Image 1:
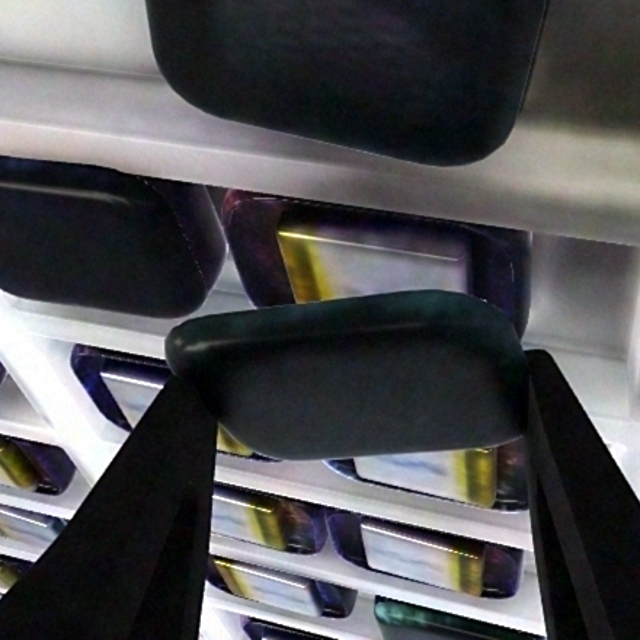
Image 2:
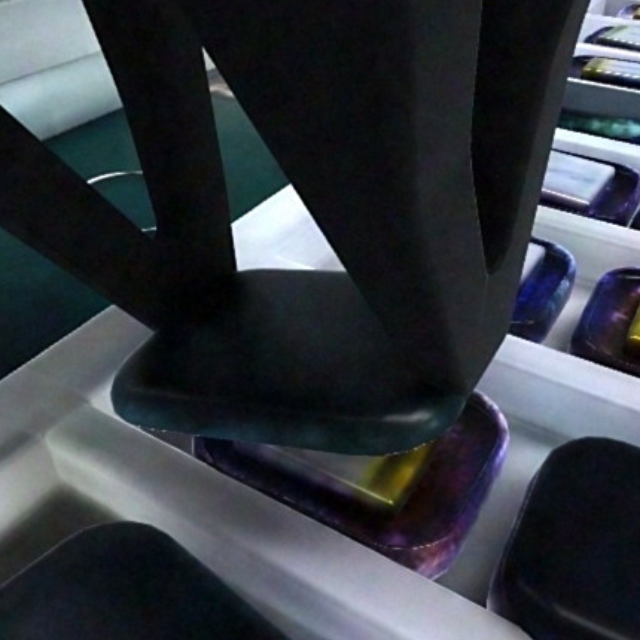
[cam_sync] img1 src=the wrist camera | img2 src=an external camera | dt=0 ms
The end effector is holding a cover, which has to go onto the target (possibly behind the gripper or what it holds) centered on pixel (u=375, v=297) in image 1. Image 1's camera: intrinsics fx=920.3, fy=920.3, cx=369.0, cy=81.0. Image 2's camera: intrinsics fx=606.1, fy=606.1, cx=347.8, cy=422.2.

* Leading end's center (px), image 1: (357, 377)
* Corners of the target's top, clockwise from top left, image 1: (270, 231), (465, 258), (471, 358), (299, 329)
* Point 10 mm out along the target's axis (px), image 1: (359, 354)
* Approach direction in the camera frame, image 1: [0.24, -0.68, 0.69]
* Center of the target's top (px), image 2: (350, 413)
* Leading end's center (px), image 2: (305, 350)
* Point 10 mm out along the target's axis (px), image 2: (351, 366)
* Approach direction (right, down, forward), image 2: [-0.02, 0.70, 0.71]
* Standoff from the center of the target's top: 18 mm
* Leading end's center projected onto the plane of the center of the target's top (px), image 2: (309, 439)
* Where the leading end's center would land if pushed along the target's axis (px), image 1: (387, 268)
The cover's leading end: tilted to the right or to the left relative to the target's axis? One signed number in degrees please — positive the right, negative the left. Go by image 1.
-10
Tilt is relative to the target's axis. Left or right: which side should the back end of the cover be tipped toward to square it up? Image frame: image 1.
Left
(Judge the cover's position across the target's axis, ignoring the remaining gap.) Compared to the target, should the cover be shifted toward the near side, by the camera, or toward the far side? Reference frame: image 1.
Toward the far side, 9 mm.
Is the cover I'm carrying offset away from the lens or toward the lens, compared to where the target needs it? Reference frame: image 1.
It's offset toward the lens.
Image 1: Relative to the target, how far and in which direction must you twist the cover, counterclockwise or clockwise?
Twist it 12° clockwise.
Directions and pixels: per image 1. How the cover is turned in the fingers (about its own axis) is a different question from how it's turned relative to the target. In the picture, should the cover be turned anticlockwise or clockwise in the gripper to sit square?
clockwise
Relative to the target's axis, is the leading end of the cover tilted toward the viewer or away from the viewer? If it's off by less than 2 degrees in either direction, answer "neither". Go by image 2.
Toward
